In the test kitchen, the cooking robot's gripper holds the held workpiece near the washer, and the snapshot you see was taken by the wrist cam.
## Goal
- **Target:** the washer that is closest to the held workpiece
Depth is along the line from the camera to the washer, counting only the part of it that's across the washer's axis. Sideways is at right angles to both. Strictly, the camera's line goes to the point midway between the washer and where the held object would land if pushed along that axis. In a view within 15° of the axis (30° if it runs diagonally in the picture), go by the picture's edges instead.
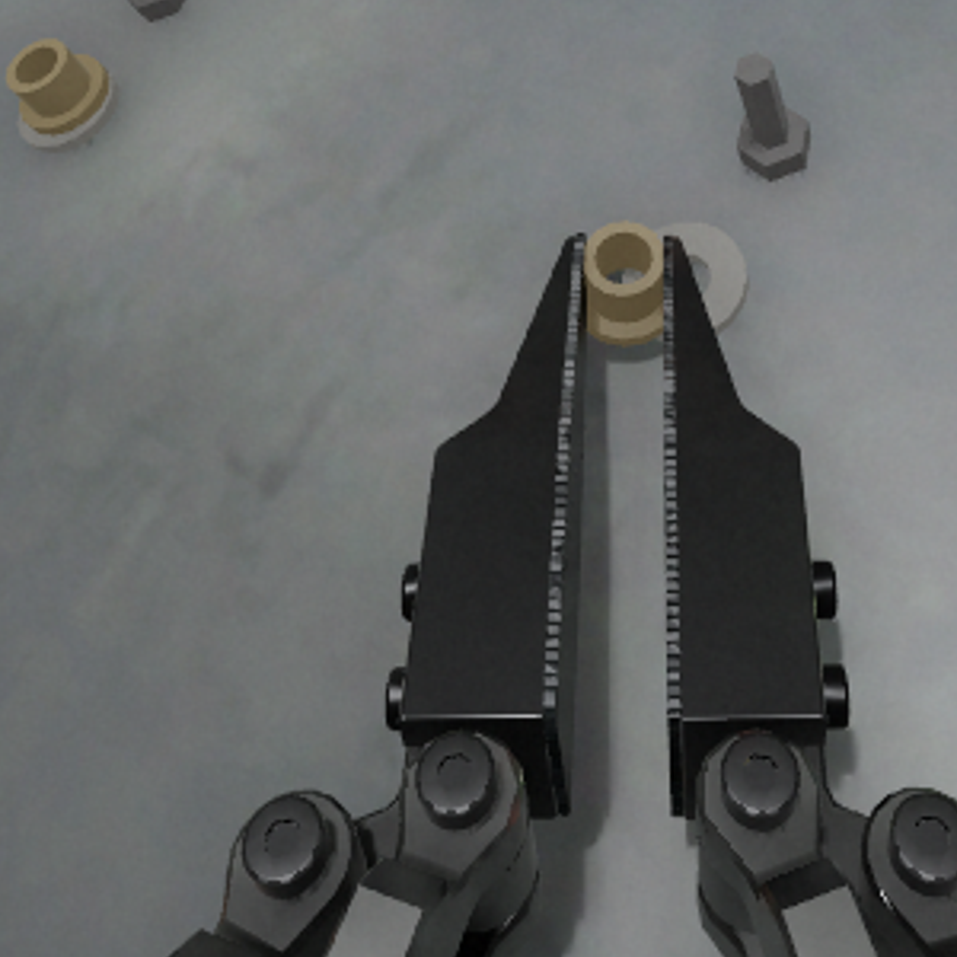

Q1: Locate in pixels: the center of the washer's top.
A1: (683, 278)
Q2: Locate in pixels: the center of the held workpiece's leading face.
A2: (626, 293)
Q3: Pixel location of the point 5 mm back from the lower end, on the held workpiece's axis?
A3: (625, 274)
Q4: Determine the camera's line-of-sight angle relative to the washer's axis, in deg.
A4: 29
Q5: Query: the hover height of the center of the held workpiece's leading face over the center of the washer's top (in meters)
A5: 0.0020
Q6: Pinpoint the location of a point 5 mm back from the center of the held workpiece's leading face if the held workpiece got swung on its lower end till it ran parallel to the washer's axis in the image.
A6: (617, 275)
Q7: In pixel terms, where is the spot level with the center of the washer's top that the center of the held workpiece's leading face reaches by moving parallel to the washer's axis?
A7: (630, 300)
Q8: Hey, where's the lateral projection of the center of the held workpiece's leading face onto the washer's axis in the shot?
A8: (680, 271)
